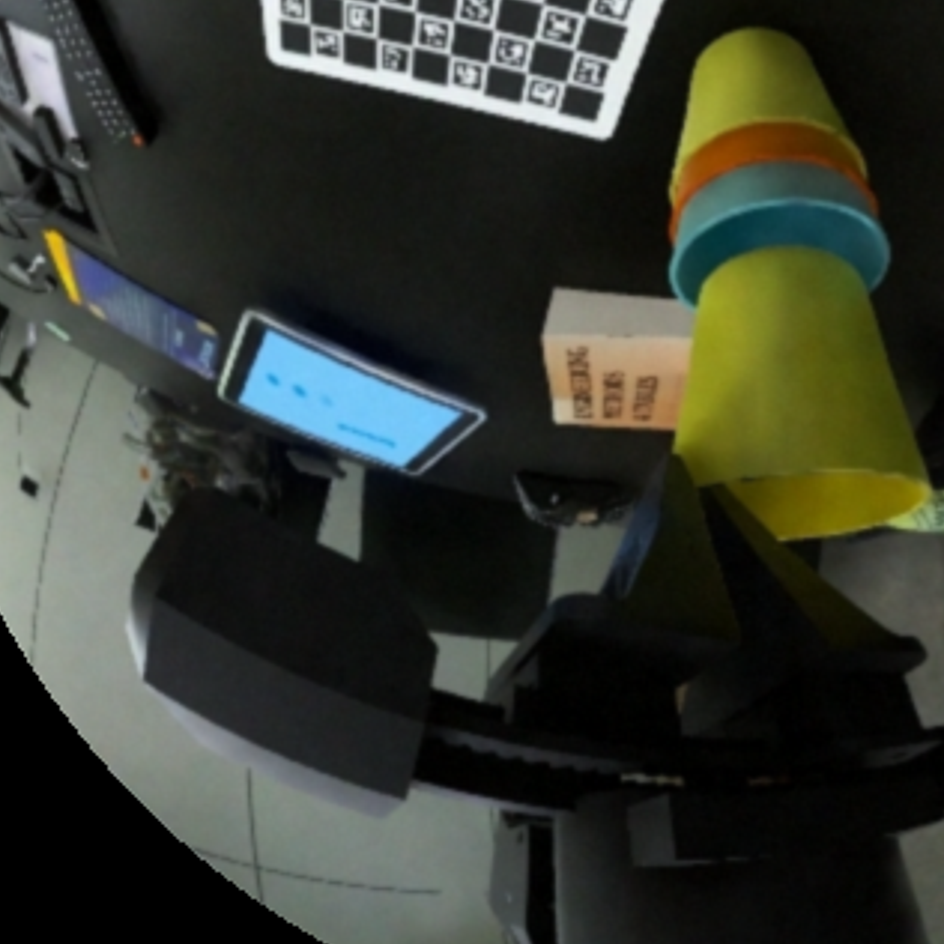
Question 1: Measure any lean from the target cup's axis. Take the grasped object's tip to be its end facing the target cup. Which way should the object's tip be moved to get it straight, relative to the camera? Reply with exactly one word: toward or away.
toward
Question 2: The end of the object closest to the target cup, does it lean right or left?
It leans right.
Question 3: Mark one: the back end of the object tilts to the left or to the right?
left
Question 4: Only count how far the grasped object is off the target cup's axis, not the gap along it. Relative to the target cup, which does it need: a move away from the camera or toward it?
toward
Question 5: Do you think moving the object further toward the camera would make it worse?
No
